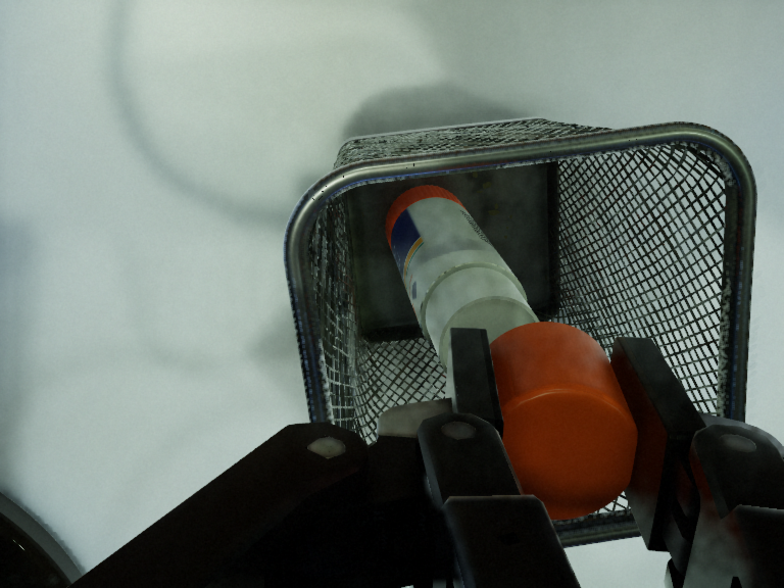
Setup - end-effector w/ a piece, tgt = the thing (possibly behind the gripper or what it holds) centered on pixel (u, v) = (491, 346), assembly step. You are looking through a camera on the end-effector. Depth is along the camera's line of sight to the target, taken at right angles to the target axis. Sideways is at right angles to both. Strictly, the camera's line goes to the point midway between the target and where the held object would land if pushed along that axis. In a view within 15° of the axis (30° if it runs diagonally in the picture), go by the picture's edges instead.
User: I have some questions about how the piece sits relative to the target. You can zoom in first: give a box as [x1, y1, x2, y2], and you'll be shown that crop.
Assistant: [350, 190, 690, 530]
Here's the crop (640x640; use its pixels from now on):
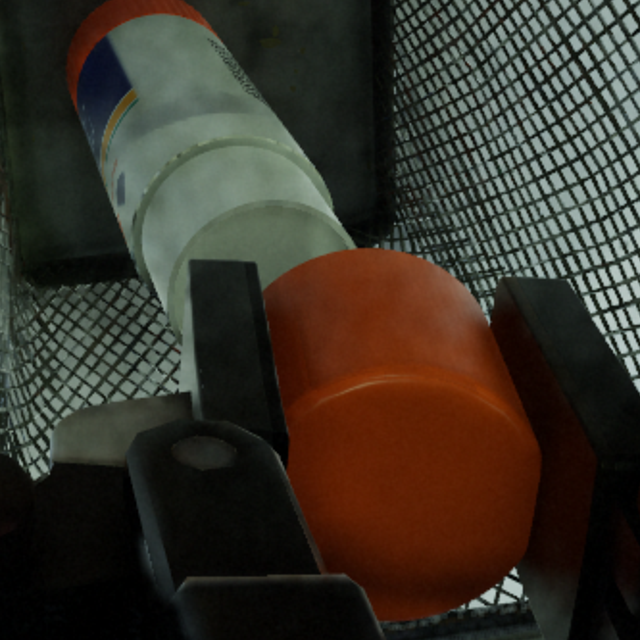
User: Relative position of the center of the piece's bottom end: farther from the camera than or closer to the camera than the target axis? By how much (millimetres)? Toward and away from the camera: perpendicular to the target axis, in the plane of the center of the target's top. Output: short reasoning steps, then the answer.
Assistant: Leading end at (360, 367), target at (266, 294)
Gap along the axis ≈ 26.3 mm
Pushed straight on, it lands at (299, 267)
Its miss has a component of 6.5 px closer to the camera
Scale that way ≈ 7.54 px/mm
Offset = 6.5 / 7.54 = 0.9 mm
Answer: closer, 0.9 mm
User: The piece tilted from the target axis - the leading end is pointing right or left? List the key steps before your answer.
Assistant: Leading end at (360, 367)
20 mm back along its center line: (388, 472)
If it were straight, that would be at (419, 464)
The difference has a component of 31.1 px left
At about 10.87 px/mm, that's 31.1 / 10.87 = 2.9 mm
Its rear end leans asin(2.9 / 20) = 8° that way, so its leading end points right
Answer: right
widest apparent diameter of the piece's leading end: 268 px
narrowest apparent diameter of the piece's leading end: 231 px
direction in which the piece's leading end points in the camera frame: [0.03, -0.39, 0.92]
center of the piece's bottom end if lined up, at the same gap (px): (321, 396)
